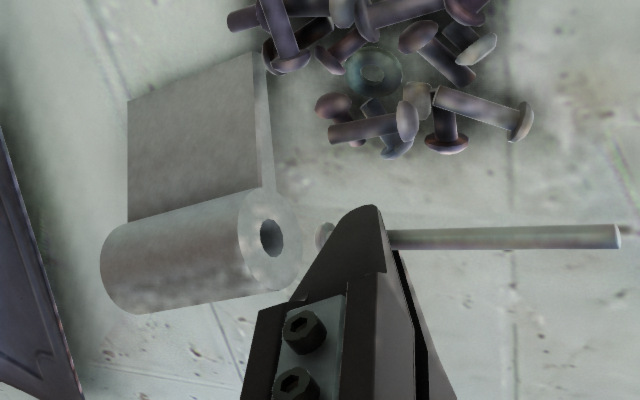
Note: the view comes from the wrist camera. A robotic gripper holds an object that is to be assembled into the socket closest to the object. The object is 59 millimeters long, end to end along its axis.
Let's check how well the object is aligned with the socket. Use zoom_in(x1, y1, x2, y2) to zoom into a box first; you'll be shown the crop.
zoom_in(230, 140, 490, 400)
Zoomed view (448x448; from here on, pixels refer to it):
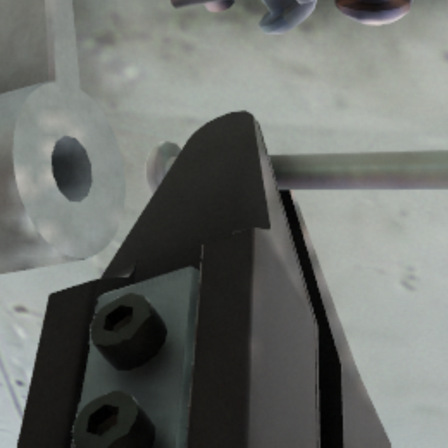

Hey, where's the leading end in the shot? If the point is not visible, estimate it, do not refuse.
(155, 171)

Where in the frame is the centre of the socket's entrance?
(72, 168)

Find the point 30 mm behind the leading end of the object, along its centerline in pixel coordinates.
(375, 166)

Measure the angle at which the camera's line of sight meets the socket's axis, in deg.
53 deg

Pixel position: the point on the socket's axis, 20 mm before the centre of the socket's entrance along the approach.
(208, 138)

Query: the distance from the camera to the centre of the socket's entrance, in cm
15.9 cm

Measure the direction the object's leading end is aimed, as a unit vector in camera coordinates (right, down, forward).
[-0.73, 0.05, 0.68]

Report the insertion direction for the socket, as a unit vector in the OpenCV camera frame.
[-0.82, 0.20, 0.54]

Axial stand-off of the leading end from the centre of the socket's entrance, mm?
14 mm

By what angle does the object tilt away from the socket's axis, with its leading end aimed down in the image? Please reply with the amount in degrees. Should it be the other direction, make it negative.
-8

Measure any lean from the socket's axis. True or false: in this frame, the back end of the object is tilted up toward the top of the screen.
False

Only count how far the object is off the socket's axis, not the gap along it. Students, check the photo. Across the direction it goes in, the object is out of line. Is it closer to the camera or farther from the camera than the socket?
Closer

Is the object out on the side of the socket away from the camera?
No

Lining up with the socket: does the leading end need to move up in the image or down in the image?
Up

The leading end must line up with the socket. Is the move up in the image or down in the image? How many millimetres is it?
Up, 2 mm

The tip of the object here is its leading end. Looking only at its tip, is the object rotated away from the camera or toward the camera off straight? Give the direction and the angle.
Away from the camera, 10°
